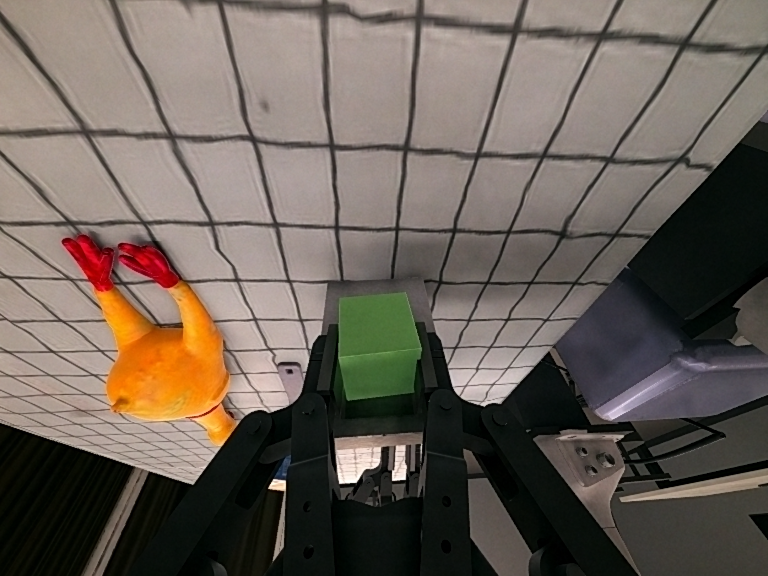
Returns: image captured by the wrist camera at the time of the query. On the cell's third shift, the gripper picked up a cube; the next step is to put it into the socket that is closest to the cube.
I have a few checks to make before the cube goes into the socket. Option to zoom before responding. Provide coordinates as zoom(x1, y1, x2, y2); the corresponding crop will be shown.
zoom(310, 300, 470, 460)
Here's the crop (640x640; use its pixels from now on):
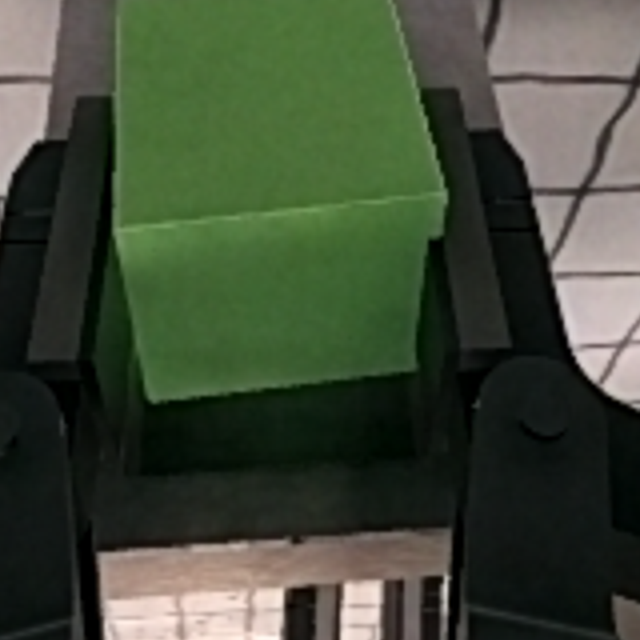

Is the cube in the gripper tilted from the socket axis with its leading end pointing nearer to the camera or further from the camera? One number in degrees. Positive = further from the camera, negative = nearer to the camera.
-6

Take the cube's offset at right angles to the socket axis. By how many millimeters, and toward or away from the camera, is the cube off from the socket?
4.4 mm away from the camera.

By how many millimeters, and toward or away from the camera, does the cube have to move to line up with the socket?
4.4 mm toward the camera.

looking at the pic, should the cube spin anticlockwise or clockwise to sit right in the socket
clockwise

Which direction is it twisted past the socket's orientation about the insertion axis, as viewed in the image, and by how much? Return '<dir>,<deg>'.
counterclockwise,3

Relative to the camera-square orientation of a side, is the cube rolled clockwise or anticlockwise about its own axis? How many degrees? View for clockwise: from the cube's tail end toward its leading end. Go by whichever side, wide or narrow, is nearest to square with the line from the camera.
4° anticlockwise

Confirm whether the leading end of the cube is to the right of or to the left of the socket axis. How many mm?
0.8 mm right

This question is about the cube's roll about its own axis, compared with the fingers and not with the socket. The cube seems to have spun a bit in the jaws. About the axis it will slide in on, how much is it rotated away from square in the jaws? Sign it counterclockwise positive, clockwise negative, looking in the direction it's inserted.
6°

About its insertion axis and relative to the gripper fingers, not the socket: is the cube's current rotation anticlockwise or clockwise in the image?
anticlockwise
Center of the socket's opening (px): [270, 313]
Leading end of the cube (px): [272, 260]
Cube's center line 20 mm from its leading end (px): [268, 167]
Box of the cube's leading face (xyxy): [144, 143, 424, 404]
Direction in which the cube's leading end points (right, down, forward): [0.01, 0.77, 0.64]
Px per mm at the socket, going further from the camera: 6.9
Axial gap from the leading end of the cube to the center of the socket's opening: 6.6 mm
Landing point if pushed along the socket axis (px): [273, 282]
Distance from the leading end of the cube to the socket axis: 4.5 mm
